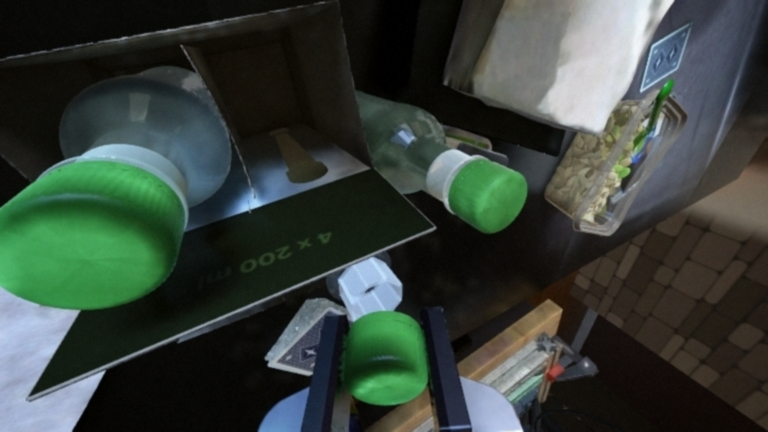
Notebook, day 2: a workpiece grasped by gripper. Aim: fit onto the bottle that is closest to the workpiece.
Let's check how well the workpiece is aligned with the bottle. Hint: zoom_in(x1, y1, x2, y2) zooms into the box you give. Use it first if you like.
zoom_in(300, 252, 480, 432)
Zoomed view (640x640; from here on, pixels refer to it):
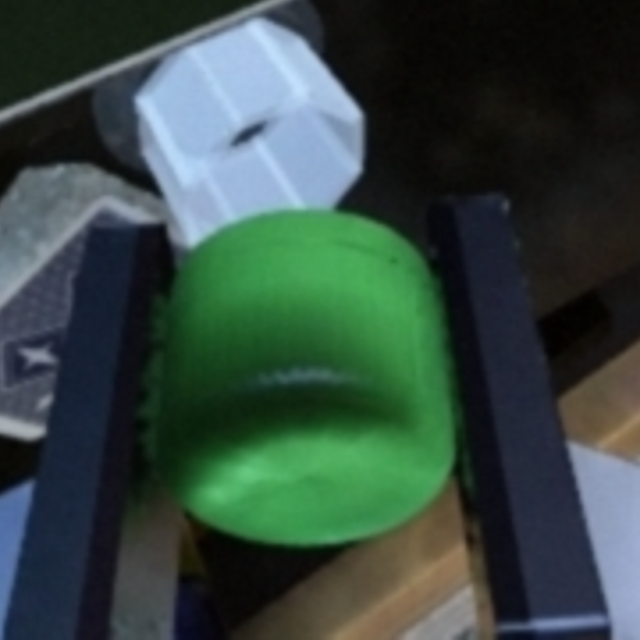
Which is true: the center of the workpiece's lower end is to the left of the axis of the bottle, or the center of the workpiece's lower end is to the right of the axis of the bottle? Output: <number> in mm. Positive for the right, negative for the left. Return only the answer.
-3.9
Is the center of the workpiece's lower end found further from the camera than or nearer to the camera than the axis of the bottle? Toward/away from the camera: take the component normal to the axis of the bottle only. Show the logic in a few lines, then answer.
Leading end at (303, 297), bottle at (278, 178)
Gap along the axis ≈ 5.8 mm
Pushed straight on, it lands at (277, 253)
Its miss has a component of 60.8 px further from the camera
Scale that way ≈ 6.1 px/mm
Offset = 60.8 / 6.1 = 10.0 mm
Answer: Further
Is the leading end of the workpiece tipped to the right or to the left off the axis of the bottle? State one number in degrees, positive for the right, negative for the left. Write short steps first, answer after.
Leading end at (303, 297)
10 mm back along its center line: (304, 395)
If it were straight, that would be at (353, 383)
The difference has a component of 48.0 px to the left
At about 11.51 px/mm, that's 48.0 / 11.51 = 4.2 mm
Its back end leans asin(4.2 / 10) = 25° that way, so its leading end points to the right
Answer: 25
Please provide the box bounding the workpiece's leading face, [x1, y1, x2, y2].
[171, 206, 433, 376]
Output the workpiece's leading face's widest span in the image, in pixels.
262
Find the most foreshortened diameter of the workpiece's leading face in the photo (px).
169
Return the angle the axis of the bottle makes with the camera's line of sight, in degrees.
53
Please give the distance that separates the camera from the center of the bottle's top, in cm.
10.1 cm
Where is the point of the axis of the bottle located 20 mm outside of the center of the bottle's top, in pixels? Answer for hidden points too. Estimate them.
(385, 347)
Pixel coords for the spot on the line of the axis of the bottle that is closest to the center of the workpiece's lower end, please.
(305, 221)
